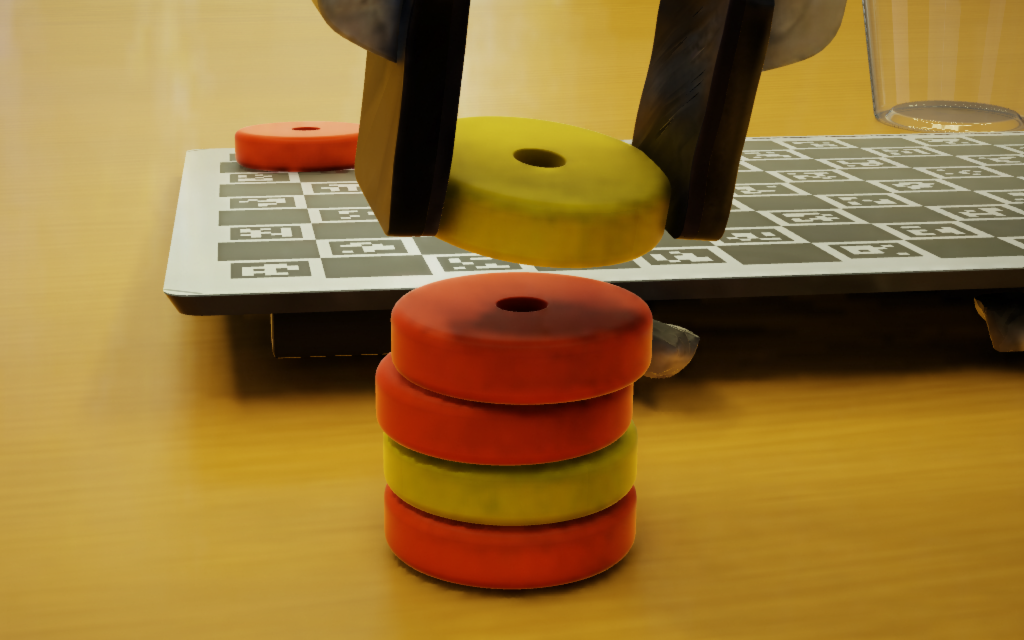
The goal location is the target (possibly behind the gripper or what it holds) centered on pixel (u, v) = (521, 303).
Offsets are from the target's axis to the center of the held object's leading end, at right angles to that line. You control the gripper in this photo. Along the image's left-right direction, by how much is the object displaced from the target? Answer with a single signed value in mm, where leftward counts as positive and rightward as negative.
-1.1 mm
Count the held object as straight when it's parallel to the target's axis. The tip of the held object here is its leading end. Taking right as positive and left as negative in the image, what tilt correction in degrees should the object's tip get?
7°
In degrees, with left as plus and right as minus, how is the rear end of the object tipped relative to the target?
-7°
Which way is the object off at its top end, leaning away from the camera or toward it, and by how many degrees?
Toward the camera, 7°
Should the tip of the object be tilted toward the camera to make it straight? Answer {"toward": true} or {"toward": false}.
{"toward": true}
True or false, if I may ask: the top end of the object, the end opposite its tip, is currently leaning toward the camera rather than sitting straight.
True
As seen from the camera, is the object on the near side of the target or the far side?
near
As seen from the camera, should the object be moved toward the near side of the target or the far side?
far
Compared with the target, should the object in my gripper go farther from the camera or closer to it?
It should go farther from the camera.
